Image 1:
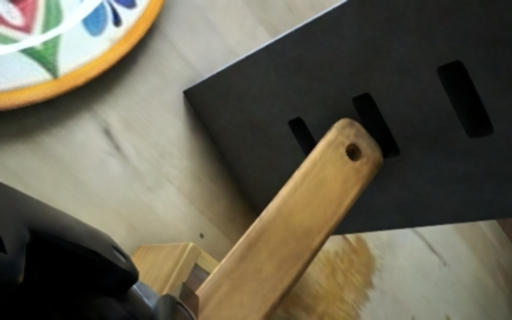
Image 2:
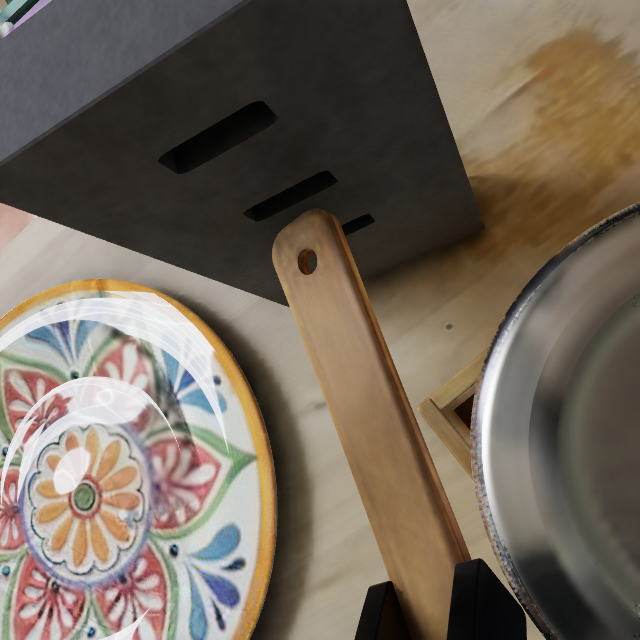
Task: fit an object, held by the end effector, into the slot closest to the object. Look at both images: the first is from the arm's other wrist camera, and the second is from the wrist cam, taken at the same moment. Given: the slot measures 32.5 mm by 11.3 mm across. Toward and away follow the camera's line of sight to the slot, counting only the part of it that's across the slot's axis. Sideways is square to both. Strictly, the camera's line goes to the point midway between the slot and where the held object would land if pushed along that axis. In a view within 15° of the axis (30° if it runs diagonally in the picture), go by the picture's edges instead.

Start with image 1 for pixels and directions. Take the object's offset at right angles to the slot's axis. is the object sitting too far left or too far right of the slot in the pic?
too far left
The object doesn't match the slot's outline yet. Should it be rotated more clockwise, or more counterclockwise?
It should be rotated more clockwise.
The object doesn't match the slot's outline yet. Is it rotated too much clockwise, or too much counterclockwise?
It's rotated too much counterclockwise.
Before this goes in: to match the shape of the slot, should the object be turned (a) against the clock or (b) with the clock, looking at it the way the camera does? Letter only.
b
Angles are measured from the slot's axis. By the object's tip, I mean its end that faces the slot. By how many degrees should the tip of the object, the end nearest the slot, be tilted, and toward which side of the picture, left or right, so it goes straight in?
4.3° to the right
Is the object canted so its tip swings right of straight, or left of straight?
Left
